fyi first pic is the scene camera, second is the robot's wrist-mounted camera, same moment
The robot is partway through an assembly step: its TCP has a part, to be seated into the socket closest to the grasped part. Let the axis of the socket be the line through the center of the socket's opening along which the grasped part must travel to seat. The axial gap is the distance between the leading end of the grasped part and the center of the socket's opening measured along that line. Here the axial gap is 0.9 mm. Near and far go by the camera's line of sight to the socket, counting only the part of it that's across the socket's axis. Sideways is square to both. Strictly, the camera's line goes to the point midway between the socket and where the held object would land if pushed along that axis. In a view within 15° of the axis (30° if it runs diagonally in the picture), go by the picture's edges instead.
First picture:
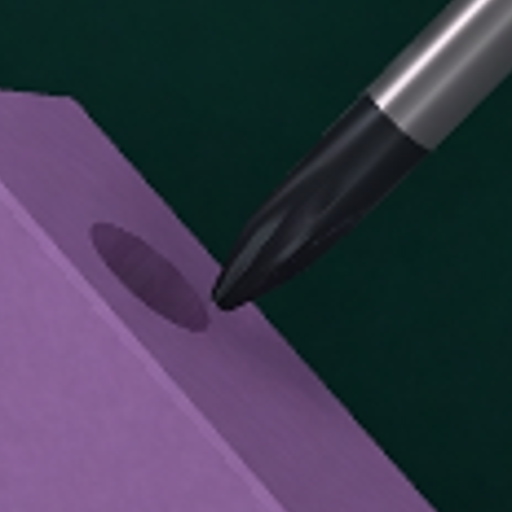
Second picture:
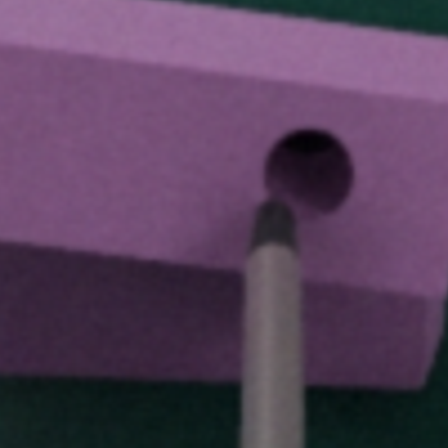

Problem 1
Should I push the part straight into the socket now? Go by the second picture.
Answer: Not yet. Tilt the part's tail end 7.4° towards the camera, pivoting on its leading end. Shift the part 0.32 cm right and 0.25 cm towards the camera. Then guide it straight in.
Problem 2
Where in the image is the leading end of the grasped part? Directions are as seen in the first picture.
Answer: (218, 304)
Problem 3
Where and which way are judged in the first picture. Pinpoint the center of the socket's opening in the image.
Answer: (150, 276)
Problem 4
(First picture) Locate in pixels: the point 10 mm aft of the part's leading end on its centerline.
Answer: (348, 173)
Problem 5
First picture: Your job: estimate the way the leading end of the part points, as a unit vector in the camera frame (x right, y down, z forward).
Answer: [-0.67, 0.70, 0.24]
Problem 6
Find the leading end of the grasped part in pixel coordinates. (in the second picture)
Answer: (273, 204)
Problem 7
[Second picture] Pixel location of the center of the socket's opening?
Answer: (308, 174)
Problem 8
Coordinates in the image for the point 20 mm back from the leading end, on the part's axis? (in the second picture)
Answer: (271, 299)
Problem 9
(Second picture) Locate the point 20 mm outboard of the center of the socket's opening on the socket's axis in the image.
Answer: (310, 237)
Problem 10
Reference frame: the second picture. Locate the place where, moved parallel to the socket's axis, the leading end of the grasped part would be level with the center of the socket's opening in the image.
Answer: (273, 201)
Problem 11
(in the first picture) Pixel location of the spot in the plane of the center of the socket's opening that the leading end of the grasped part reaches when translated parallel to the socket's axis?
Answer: (208, 315)
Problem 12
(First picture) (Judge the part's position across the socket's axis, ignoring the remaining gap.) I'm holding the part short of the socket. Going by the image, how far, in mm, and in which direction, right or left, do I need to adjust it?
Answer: 3.7 mm, left
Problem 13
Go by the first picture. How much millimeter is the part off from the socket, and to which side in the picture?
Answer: 3.7 mm to the right
